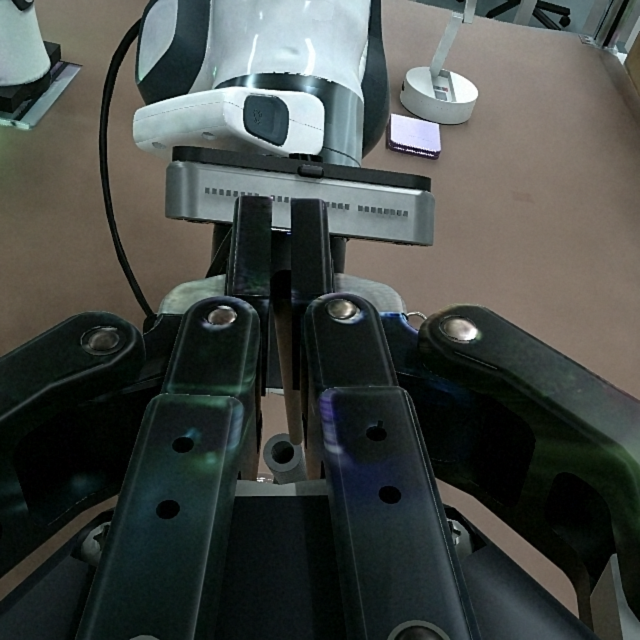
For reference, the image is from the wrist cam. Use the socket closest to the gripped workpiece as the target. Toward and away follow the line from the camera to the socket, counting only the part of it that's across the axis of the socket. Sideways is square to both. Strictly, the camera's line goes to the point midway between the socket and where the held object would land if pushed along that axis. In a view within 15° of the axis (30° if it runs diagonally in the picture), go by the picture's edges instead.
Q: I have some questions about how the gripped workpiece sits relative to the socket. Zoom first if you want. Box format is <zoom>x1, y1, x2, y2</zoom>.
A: <zoom>250, 390, 370, 510</zoom>
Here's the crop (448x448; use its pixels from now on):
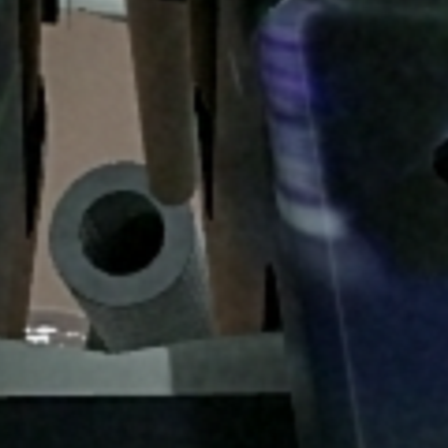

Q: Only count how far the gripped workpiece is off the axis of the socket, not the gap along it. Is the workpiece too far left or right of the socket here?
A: right

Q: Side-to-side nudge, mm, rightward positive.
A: -8 mm

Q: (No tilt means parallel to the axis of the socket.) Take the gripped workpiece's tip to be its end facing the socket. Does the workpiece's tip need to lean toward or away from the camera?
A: It needs to lean toward the camera.

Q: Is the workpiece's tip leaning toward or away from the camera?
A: It's leaning away from the camera.

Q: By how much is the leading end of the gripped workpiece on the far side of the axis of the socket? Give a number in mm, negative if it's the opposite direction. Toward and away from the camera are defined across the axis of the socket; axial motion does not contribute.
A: -6

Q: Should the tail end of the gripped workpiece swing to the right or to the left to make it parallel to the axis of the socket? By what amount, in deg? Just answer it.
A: left, 3°

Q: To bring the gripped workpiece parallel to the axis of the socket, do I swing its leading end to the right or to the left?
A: right

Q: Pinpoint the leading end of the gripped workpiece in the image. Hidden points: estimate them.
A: (172, 181)

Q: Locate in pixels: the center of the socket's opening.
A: (121, 232)

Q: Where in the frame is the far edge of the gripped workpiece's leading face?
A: (161, 159)

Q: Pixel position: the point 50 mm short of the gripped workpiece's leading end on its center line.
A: (167, 102)

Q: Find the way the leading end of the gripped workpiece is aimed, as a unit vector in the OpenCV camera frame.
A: [-0.02, 0.31, 0.95]

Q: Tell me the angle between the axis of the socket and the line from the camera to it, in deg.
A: 16°

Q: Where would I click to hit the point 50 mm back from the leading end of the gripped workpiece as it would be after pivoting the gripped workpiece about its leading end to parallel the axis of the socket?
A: (115, 50)

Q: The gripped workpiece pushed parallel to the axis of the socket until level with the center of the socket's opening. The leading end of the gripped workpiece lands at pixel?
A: (199, 243)
